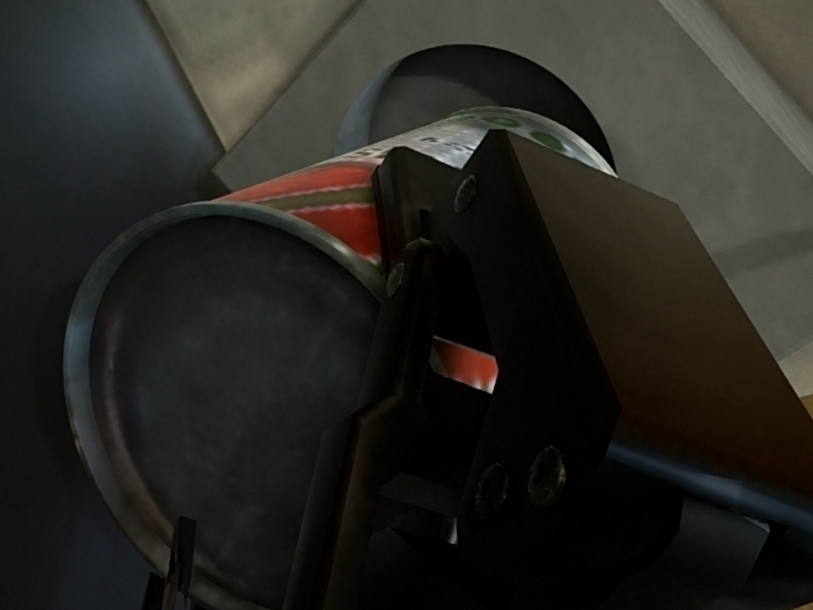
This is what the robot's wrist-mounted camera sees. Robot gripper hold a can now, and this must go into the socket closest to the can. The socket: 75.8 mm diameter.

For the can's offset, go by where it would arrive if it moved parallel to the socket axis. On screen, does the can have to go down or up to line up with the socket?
Up

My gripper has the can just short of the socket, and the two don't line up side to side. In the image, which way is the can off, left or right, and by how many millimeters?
Right, 9.9 mm

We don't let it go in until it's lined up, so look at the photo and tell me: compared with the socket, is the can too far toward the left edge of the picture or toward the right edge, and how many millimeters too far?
Toward the right edge, 9.9 mm

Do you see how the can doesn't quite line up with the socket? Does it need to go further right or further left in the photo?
It needs to go further left.

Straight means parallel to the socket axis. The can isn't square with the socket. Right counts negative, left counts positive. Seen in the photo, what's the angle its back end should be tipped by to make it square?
-6°

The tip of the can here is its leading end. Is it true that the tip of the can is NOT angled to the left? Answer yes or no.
yes

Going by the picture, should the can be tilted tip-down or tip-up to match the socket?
tip-up

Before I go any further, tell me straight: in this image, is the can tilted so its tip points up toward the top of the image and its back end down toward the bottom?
No

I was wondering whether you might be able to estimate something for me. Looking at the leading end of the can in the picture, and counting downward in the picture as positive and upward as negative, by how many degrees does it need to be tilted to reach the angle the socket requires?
-7°
